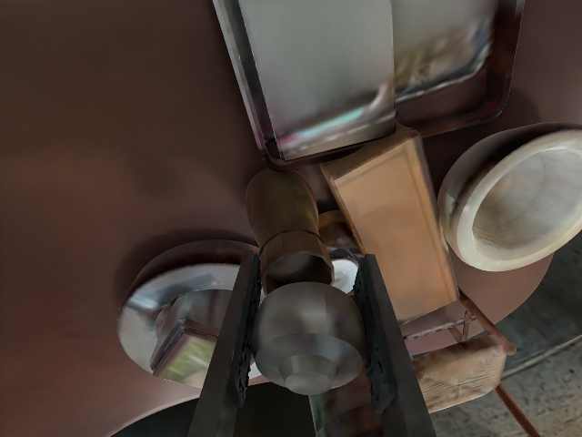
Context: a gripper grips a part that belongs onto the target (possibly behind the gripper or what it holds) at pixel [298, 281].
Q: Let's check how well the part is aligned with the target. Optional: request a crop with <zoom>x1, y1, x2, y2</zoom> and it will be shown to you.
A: <zoom>190, 197, 430, 437</zoom>
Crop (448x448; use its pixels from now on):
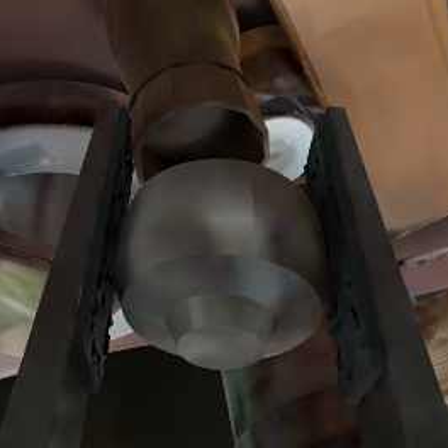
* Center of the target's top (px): (202,157)
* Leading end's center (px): (220,223)
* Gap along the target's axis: 24.1 mm
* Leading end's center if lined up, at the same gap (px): (221,232)
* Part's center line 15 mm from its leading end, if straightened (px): (235,285)
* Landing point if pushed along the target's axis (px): (202,149)
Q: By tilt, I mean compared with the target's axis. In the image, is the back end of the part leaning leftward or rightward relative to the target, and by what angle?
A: Leftward, 11.4°
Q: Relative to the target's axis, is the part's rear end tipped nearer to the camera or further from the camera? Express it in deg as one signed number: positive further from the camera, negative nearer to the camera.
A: 1.5
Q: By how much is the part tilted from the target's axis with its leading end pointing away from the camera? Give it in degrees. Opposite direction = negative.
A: -1.5
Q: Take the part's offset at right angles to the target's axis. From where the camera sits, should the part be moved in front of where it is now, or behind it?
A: behind
